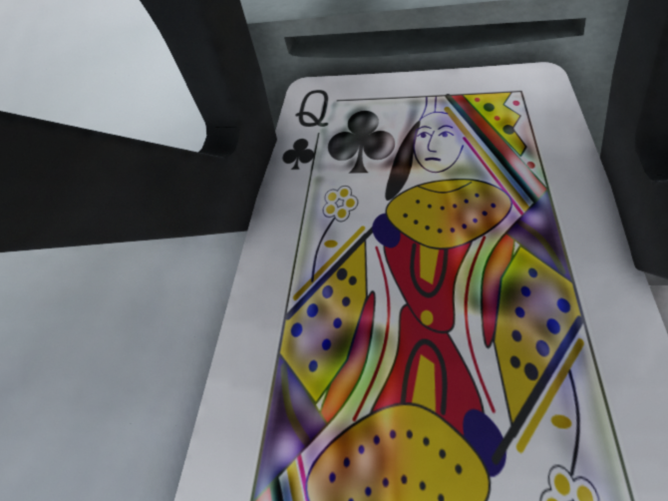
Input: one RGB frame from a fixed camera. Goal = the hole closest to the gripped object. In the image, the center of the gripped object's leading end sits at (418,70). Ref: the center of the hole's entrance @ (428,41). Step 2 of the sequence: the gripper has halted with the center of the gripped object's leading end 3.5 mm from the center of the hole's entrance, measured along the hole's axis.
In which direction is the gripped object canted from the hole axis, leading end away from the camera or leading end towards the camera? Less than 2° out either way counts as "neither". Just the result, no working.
Towards

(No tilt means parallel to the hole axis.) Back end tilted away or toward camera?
away

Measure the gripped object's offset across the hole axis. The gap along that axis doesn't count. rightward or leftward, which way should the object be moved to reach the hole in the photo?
rightward

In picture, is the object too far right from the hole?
No

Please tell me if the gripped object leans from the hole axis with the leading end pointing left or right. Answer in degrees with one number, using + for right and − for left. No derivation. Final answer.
0.7

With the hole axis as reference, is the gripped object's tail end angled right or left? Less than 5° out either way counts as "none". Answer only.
none

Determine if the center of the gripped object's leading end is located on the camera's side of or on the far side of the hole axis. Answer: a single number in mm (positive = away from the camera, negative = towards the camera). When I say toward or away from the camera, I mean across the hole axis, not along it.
4.8

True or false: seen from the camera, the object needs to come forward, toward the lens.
True

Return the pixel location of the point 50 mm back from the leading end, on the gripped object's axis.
(430,411)

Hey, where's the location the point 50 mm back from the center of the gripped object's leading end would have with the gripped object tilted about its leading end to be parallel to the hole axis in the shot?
(432,379)

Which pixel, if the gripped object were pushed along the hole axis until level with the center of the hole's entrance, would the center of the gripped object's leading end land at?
(418,61)
